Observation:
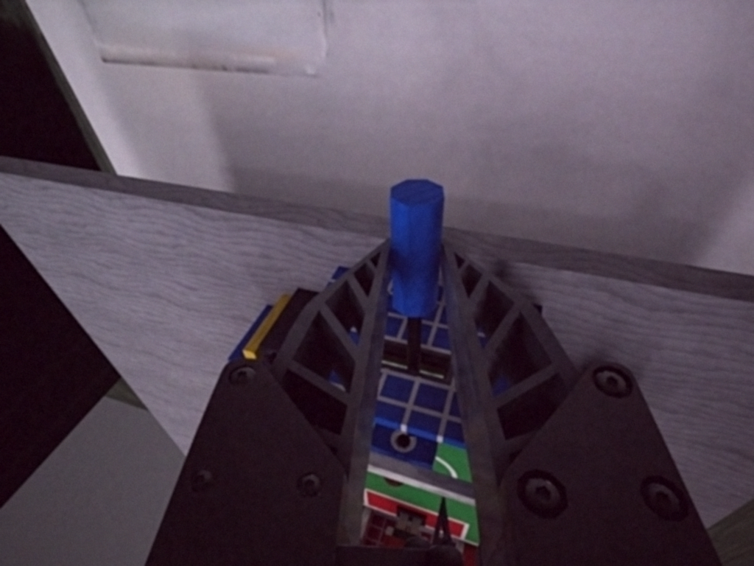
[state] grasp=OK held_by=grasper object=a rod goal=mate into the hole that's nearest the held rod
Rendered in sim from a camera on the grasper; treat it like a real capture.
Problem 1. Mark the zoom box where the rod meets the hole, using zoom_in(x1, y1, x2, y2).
zoom_in(340, 400, 440, 500)
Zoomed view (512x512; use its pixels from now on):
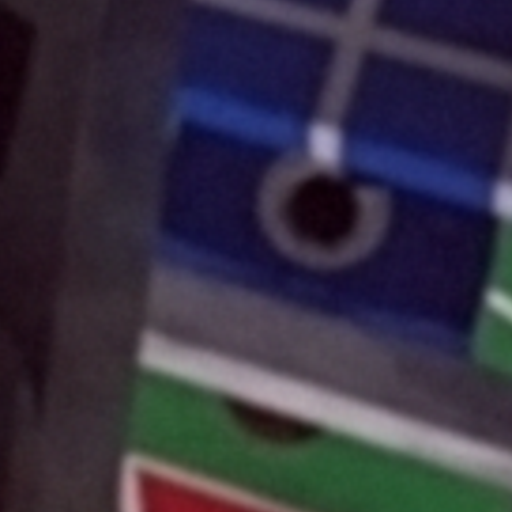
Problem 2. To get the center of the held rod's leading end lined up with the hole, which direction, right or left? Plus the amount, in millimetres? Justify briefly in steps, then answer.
Leading end at x=368, y=175, hole at x=324, y=204
Gap along the axis ≈ 9.3 mm
Pushed straight in, it lands at x=366, y=225
Its miss has a component of 42.1 px right
Scale that way ≈ 10.81 px/mm
Offset = 42.1 / 10.81 = 3.9 mm
Final answer: left, 3.9 mm
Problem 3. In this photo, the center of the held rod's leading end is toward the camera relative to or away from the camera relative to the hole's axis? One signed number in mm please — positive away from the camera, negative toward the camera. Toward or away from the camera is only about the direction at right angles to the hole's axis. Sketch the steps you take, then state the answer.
Leading end at x=368, y=175, hole at x=324, y=204
Gap along the axis ≈ 9.3 mm
Pushed straight in, it lands at x=366, y=225
Its miss has a component of 18.8 px toward the camera
Scale that way ≈ 10.39 px/mm
Offset = 18.8 / 10.39 = 1.8 mm
Final answer: -1.8
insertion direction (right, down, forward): [0.04, 0.73, 0.68]
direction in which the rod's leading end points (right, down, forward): [0.05, 0.75, 0.66]
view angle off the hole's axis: 27°
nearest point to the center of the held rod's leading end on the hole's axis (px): x=325, y=154
